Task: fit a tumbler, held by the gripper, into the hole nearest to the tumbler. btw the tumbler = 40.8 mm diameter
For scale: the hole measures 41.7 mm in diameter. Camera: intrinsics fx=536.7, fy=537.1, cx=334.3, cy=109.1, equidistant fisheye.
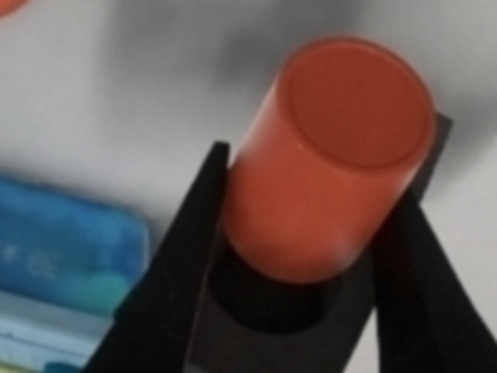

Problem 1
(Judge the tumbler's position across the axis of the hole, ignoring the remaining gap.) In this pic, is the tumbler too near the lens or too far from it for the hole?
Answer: Too far

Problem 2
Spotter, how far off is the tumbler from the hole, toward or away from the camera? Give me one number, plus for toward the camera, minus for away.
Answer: -5 mm

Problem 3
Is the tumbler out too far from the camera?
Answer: Yes

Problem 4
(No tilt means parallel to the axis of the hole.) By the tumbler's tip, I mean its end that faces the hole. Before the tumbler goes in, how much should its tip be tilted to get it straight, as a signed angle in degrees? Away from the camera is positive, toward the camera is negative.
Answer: -11°

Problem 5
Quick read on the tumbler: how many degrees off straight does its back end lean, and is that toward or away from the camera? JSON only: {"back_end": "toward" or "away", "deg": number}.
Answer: {"back_end": "toward", "deg": 11}

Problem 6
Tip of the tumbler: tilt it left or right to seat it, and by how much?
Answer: Right by 4°
